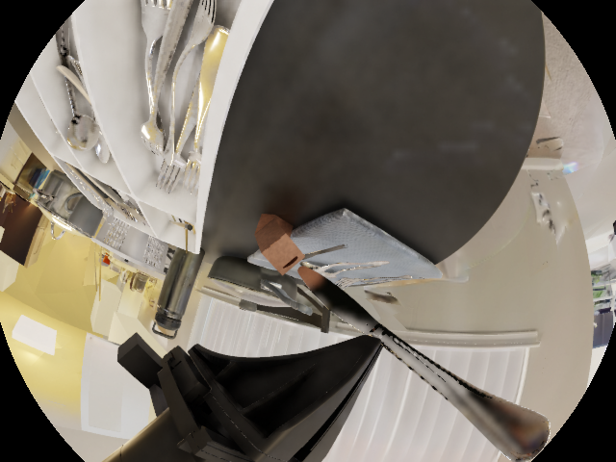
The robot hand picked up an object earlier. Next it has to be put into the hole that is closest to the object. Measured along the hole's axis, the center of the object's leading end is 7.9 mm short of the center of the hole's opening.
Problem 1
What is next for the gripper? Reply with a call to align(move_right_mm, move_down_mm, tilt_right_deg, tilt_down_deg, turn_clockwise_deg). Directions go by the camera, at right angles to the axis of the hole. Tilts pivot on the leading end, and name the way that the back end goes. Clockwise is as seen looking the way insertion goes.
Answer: align(-6.5, -2.6, -6, 4, 0)
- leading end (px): (299, 267)
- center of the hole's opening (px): (290, 262)
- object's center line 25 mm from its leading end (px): (310, 277)
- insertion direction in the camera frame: [-0.34, -0.28, 0.90]
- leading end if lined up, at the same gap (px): (292, 266)
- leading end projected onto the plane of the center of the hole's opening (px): (296, 264)
